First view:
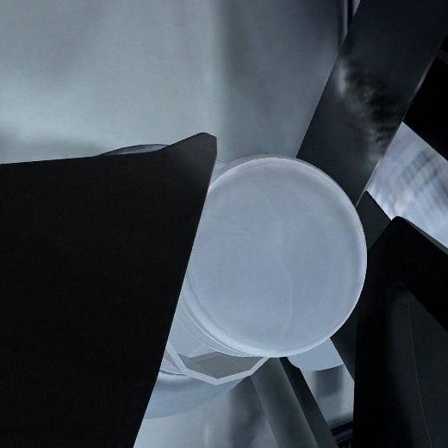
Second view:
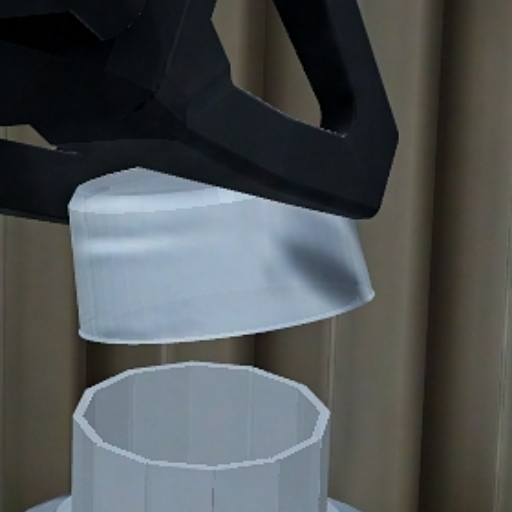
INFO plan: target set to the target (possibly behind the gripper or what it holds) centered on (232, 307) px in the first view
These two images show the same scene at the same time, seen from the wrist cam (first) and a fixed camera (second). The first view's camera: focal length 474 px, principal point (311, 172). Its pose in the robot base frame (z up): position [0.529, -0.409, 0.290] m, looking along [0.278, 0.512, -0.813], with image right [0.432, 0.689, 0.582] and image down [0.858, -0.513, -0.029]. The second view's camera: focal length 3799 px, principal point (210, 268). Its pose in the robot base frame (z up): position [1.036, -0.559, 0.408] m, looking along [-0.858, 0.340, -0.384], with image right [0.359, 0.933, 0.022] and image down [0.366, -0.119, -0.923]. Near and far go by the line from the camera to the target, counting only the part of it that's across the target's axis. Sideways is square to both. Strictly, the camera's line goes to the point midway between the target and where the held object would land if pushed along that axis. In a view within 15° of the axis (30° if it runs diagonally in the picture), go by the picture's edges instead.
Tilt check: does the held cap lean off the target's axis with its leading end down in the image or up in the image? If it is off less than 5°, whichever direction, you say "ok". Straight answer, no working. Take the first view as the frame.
down

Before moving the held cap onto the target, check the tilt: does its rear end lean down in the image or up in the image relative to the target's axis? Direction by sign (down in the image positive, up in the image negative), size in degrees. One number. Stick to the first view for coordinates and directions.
-6.4

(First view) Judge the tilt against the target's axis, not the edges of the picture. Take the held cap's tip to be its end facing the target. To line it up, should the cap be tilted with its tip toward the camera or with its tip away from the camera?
Tilt it 15.2° with its tip toward the camera.

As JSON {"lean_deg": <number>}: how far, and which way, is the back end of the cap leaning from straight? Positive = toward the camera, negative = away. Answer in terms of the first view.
{"lean_deg": 15.2}
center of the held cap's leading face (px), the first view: (256, 258)
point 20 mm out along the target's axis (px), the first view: (274, 326)
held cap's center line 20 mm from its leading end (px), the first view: (286, 250)
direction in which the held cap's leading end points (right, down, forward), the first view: [-0.40, 0.24, 0.89]
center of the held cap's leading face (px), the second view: (226, 312)
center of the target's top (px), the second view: (201, 413)
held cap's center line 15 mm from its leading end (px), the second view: (212, 209)
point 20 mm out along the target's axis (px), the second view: (204, 283)
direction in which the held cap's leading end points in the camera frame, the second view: [0.13, 0.98, 0.15]
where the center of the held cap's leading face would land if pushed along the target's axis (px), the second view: (225, 376)
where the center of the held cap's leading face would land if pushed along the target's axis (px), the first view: (236, 253)
